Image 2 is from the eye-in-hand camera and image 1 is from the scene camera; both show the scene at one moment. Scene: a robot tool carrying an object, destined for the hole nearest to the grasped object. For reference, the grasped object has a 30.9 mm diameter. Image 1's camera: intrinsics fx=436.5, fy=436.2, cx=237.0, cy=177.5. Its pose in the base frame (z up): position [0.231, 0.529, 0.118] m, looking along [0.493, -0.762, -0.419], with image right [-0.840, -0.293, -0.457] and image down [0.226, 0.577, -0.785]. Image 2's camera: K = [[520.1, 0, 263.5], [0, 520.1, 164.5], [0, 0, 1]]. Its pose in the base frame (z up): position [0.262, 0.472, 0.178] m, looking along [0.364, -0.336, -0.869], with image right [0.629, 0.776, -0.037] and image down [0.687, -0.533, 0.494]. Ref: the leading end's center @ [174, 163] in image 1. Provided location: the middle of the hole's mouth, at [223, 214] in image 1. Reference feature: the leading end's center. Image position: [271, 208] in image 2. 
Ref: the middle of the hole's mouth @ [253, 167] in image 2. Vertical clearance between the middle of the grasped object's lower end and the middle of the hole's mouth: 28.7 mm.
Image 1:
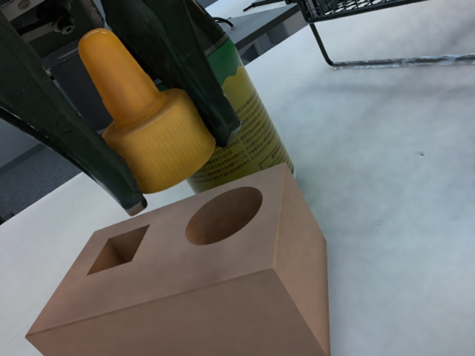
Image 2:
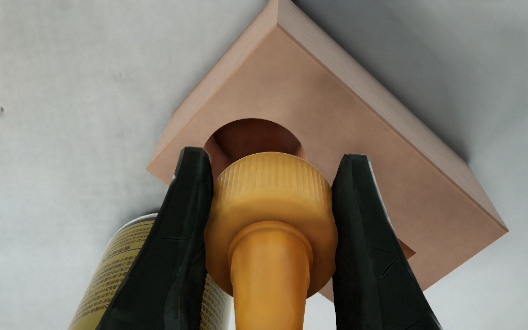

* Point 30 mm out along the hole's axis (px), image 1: [181, 147]
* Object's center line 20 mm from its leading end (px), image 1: [140, 111]
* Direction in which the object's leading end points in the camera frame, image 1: [0.44, 0.76, 0.48]
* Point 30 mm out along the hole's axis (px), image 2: [247, 227]
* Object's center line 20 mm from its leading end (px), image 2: [270, 256]
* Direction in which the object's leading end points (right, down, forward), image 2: [0.02, -0.44, 0.90]
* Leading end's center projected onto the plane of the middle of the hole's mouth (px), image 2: [273, 152]
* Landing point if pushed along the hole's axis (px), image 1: [216, 228]

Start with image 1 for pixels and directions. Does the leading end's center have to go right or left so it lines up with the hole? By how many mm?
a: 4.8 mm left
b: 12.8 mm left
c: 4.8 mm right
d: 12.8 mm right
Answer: c

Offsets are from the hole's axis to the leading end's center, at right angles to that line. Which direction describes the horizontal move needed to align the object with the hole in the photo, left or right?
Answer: Right

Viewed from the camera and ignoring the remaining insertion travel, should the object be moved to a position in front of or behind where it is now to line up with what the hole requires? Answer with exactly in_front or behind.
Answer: behind

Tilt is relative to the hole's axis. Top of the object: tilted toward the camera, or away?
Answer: Toward

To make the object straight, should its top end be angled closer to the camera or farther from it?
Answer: It should be angled farther from the camera.
